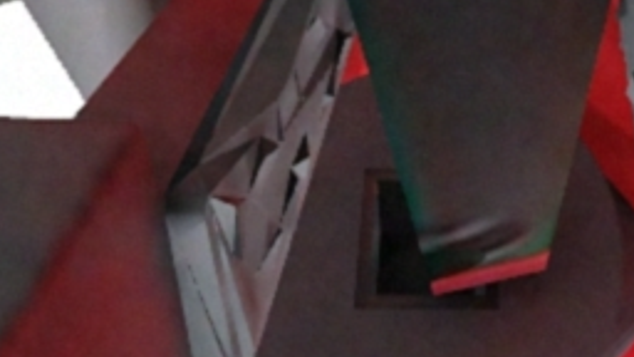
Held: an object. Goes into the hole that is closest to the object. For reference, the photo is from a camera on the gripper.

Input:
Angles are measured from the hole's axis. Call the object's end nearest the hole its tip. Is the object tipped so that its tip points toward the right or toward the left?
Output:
Its tip points toward the right.

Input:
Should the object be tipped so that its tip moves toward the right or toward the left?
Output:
Its tip should move toward the left.

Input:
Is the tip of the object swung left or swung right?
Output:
It's swung right.

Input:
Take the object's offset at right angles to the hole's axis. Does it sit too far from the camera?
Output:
Yes.

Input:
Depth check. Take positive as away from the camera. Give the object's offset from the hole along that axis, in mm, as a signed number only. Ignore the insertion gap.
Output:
+1

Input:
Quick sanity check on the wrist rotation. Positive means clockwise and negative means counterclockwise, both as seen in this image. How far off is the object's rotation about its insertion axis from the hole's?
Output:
-11°

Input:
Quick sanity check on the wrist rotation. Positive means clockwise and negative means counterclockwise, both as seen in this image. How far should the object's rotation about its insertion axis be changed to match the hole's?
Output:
11°

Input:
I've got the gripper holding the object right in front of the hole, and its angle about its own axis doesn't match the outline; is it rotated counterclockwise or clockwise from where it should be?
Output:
It's rotated 11° counterclockwise from where it should be.

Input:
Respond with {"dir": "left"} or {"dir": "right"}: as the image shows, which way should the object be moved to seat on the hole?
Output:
{"dir": "left"}

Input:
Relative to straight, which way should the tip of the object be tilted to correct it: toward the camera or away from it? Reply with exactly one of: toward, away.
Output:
toward
